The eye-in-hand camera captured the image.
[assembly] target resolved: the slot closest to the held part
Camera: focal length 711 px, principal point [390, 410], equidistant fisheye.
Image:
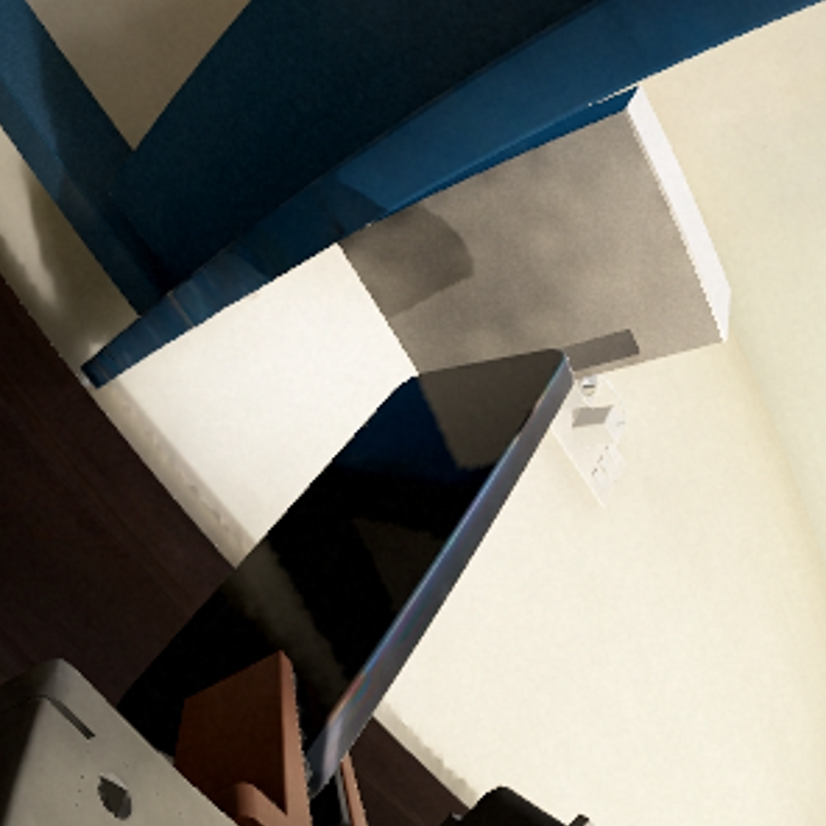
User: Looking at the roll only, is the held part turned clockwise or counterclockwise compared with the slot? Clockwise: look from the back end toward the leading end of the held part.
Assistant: Clockwise
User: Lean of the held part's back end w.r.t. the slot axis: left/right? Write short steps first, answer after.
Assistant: Leading end at [488, 372]
50 mm back along its center line: [424, 457]
If it were straight, that would be at [437, 459]
The difference has a component of 12.6 px left
At about 3.19 px/mm, that's 12.6 / 3.19 = 3.9 mm
Its back end leans asin(3.9 / 50) = 4° that way, so its leading end points right
Answer: Left
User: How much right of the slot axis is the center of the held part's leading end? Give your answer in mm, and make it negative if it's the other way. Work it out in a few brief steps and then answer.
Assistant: Leading end at [488, 372], slot at [546, 365]
Gap along the axis ≈ 18.9 mm
Pushed straight in, it lands at [504, 345]
Its miss has a component of 46.8 px left
Scale that way ≈ 2.61 px/mm
Offset = 46.8 / 2.61 = 17.9 mm
Answer: -17.9
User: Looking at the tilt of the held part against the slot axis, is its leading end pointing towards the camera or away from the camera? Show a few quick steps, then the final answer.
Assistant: Leading end at [488, 372]
50 mm back along its center line: [424, 457]
If it were straight, that would be at [437, 459]
The difference has a component of 4.9 px away from the camera
At about 2.17 px/mm, that's 4.9 / 2.17 = 2.3 mm
Its back end leans asin(2.3 / 50) = 3° that way, so its leading end points towards the camera
Answer: Towards
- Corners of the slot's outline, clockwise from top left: [460, 377], [629, 328], [641, 353], [473, 398]
